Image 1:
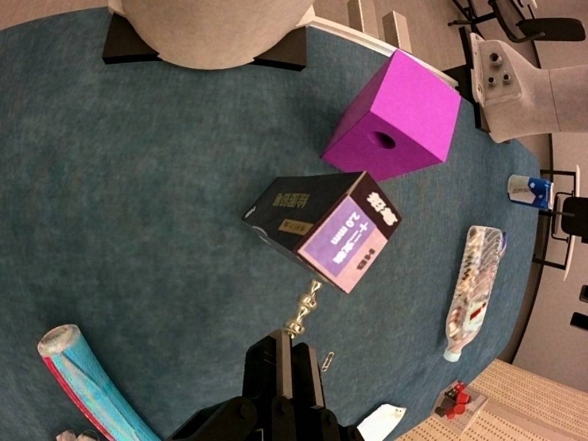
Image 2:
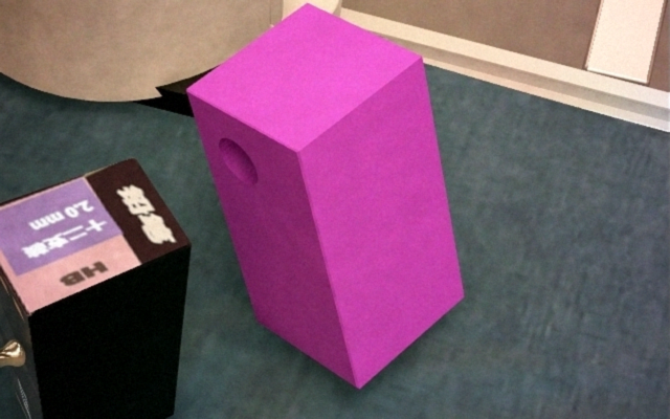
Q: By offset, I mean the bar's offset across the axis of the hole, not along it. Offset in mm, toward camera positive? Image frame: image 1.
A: -6.7 mm

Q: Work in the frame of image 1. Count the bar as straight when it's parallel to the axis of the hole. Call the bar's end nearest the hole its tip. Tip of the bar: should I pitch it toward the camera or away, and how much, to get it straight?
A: Toward, 22°

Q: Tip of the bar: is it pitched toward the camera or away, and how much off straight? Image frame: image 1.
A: Away, 22°

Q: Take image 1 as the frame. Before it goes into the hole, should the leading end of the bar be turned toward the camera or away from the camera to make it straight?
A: toward
